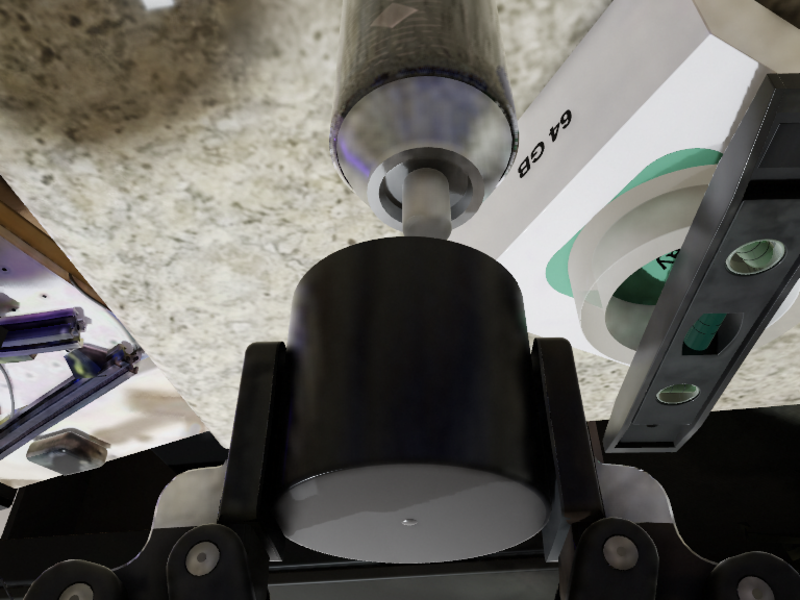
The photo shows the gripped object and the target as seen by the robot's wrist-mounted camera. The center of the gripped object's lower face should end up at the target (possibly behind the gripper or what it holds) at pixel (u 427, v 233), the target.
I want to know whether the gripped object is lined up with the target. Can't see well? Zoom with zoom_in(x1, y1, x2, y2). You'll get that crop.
zoom_in(220, 150, 590, 520)
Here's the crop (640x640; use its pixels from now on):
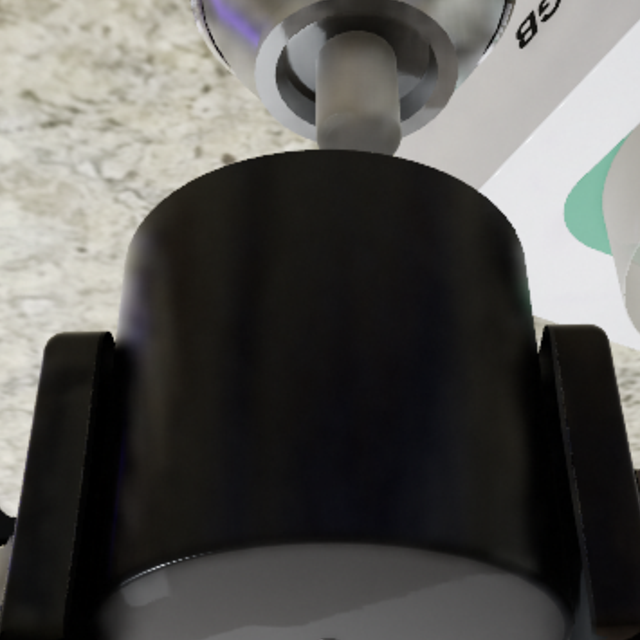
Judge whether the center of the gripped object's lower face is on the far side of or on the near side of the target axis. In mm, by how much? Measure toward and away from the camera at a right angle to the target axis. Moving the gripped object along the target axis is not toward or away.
2 mm to the far side
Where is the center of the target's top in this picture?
(359, 144)
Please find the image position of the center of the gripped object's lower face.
(325, 283)
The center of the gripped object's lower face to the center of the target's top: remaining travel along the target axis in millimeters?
23 mm
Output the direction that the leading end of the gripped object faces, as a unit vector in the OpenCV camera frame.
[0.00, -0.79, 0.61]
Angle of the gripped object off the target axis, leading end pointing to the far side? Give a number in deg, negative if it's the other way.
-1
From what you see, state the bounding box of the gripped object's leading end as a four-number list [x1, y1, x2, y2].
[124, 147, 525, 388]
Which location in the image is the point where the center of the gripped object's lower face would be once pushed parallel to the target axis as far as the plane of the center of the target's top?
(323, 154)
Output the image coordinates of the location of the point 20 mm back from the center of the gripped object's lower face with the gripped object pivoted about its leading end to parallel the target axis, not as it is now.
(326, 417)
